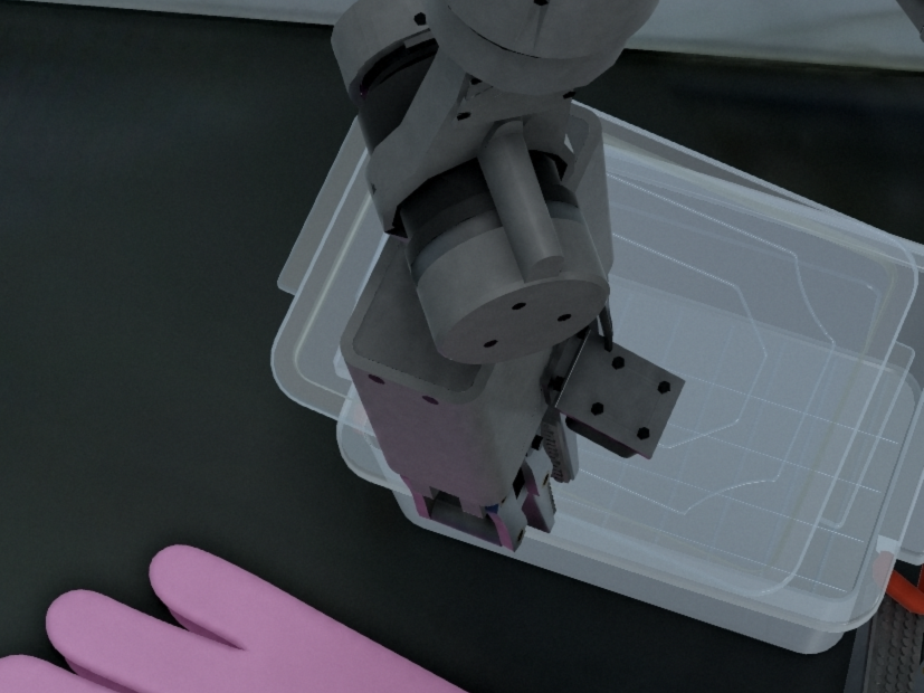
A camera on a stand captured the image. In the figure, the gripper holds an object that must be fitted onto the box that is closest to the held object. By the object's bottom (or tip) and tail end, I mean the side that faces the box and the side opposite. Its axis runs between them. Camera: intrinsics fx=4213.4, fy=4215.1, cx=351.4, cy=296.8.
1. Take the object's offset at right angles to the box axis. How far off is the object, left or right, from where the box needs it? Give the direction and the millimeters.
21.0 mm left
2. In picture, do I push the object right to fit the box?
Yes
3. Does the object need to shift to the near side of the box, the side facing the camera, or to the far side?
near
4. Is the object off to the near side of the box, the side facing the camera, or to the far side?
far
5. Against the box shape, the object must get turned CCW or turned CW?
CCW
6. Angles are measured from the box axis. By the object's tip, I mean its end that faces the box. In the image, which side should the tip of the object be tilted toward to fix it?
Right
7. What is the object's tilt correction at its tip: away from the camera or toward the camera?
The tip needs 3° toward the camera.
